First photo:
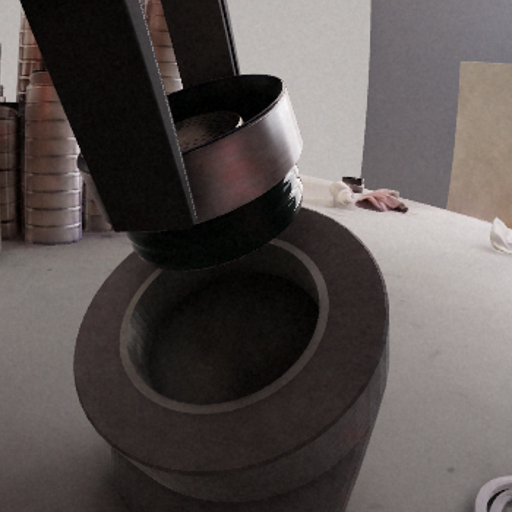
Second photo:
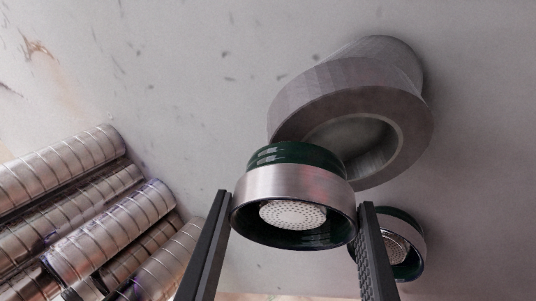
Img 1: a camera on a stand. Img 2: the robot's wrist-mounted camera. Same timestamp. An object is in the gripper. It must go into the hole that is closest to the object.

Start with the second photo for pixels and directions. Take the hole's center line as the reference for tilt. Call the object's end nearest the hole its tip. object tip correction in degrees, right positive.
-10
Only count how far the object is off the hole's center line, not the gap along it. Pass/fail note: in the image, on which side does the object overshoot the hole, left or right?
Left
